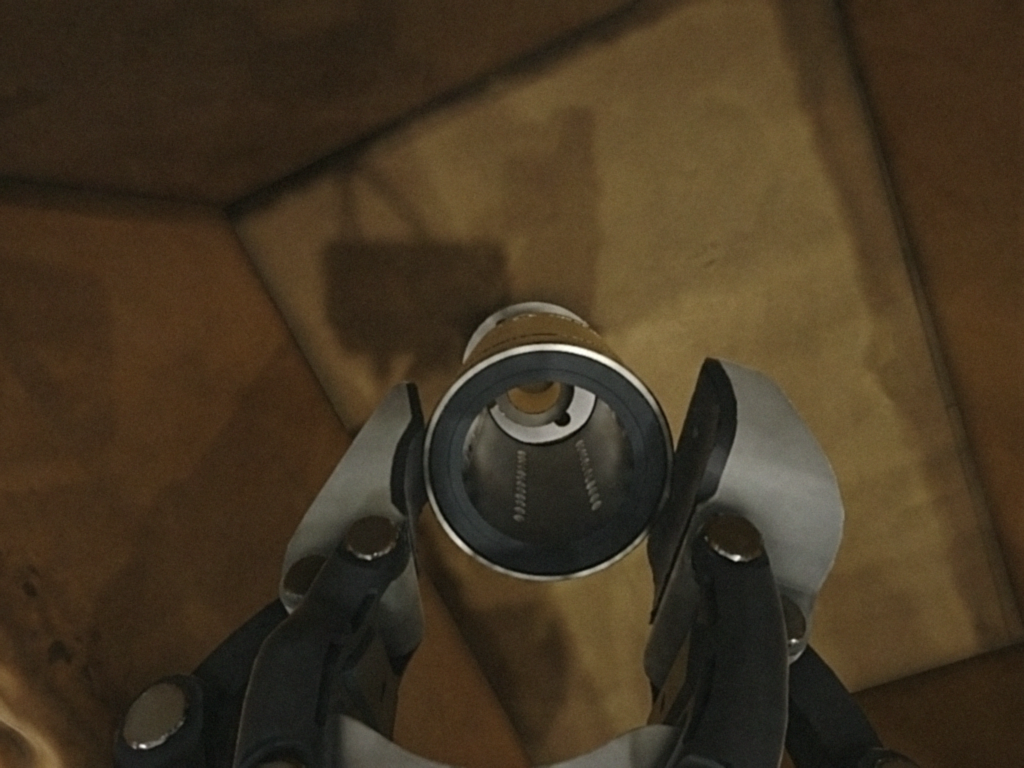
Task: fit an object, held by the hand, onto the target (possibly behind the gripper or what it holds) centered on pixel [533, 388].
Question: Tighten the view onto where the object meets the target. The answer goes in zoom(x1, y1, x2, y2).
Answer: zoom(400, 240, 660, 500)
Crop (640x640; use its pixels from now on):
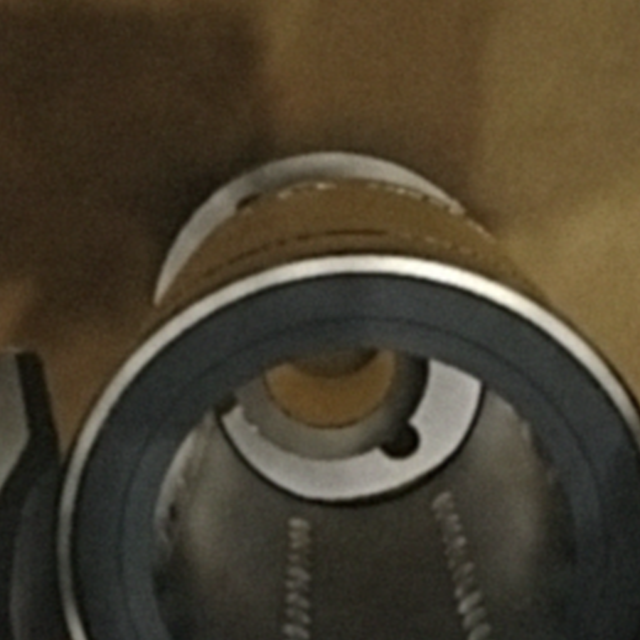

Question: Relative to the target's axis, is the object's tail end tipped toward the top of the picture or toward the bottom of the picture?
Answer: up

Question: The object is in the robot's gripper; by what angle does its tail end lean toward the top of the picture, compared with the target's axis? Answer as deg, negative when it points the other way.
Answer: 3

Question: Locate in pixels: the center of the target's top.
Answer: (328, 364)

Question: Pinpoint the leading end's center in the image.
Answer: (346, 372)

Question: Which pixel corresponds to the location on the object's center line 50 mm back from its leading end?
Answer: (355, 486)

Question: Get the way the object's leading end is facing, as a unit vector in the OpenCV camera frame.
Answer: [0.03, -0.21, 0.98]

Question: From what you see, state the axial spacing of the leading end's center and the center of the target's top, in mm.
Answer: 11.1 mm

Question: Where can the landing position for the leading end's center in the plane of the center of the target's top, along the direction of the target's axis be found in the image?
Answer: (345, 351)
